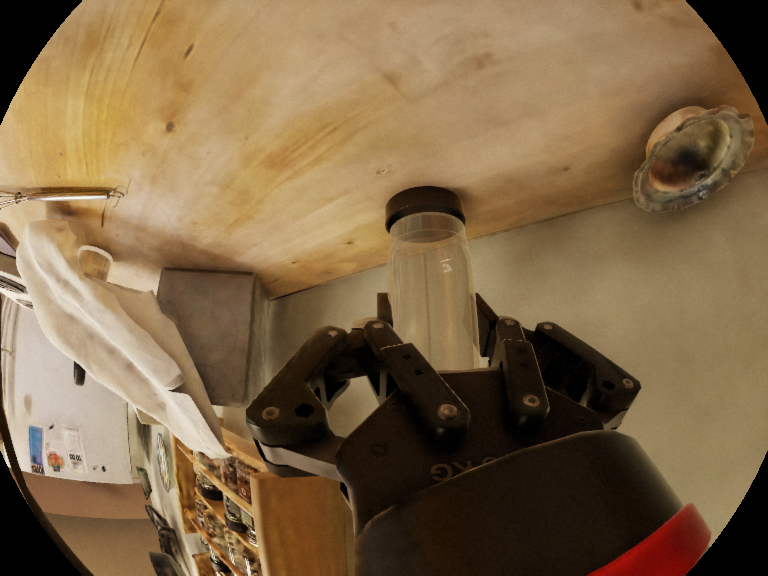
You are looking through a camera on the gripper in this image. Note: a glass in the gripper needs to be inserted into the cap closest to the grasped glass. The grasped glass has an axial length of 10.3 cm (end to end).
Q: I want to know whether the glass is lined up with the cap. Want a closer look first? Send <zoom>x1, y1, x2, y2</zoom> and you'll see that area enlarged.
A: <zoom>310, 180, 560, 430</zoom>
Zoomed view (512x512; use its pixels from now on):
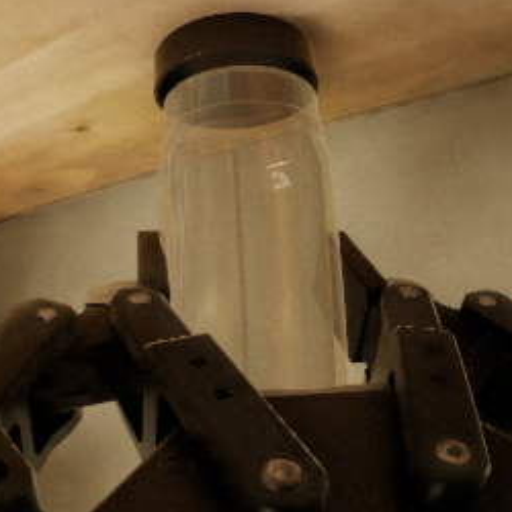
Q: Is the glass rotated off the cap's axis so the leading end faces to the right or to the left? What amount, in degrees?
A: 1° right
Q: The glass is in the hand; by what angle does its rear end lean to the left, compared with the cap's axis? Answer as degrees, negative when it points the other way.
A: 1
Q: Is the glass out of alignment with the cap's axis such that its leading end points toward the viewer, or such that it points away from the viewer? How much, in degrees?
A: 0°
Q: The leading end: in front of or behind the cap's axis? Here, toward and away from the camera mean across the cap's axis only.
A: in front
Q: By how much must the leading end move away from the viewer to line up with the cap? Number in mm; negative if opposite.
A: 6
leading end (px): (240, 105)
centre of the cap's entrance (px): (236, 93)
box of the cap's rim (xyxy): [158, 49, 314, 128]
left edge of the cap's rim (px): (158, 100)
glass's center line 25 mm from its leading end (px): (245, 186)
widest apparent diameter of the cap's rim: 157 px
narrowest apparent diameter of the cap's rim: 78 px
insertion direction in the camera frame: [-0.02, -0.95, 0.30]
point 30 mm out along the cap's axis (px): (244, 184)
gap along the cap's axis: 8 mm
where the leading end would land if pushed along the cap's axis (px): (238, 83)
